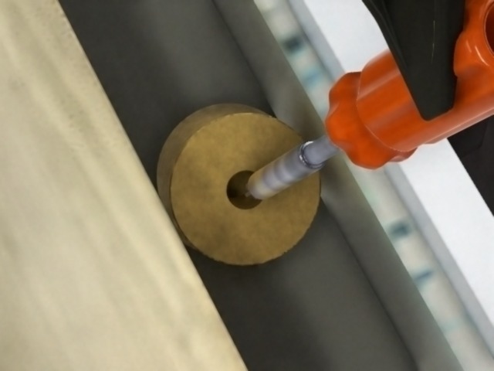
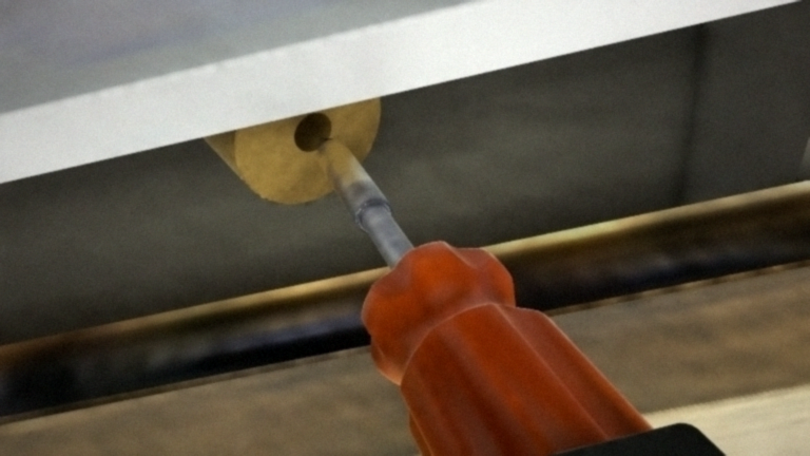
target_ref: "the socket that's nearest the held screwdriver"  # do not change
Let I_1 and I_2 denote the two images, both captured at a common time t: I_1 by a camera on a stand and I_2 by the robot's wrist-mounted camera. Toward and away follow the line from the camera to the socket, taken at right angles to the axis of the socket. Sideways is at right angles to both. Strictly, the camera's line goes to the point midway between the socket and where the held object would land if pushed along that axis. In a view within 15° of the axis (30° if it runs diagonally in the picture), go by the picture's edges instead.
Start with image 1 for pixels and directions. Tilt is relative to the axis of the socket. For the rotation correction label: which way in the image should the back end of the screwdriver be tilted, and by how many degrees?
Left, 11°

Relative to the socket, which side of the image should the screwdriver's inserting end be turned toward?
Right

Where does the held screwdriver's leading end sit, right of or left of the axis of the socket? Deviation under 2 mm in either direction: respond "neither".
neither

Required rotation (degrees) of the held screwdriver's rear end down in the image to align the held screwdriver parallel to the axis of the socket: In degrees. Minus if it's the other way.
20

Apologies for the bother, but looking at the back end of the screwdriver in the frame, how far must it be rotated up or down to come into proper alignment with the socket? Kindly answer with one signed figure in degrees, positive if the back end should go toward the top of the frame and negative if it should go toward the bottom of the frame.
-20°

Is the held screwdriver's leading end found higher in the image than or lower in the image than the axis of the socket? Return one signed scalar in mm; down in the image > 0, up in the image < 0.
0
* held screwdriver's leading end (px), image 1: (247, 193)
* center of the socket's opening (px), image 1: (245, 190)
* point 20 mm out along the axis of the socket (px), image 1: (256, 198)
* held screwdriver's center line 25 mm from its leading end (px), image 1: (273, 178)
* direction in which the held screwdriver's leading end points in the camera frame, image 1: [-0.34, 0.20, 0.92]
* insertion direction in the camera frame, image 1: [-0.17, -0.14, 0.97]
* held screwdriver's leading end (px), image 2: (323, 141)
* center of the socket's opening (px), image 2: (313, 132)
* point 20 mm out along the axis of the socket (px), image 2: (346, 160)
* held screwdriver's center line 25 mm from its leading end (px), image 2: (341, 167)
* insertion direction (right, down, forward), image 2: [-0.60, -0.52, 0.61]
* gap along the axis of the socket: 6 mm
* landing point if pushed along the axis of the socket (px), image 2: (314, 133)
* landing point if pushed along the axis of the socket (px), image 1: (244, 190)
